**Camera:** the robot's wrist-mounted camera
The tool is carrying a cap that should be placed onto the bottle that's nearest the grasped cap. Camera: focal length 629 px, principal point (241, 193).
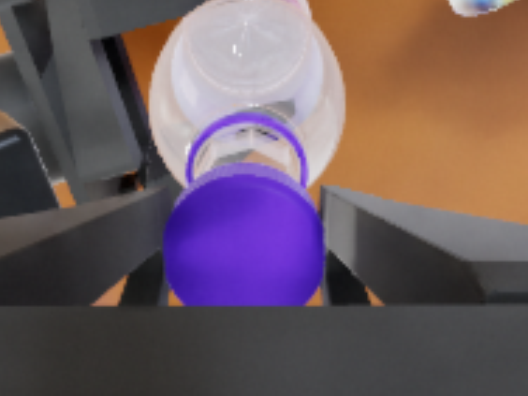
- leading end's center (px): (244, 235)
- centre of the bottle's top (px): (247, 193)
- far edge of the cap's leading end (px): (244, 303)
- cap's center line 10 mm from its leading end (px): (244, 256)
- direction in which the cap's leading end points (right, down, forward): [0.02, -0.31, 0.95]
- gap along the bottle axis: 20 mm
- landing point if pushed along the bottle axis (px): (245, 191)
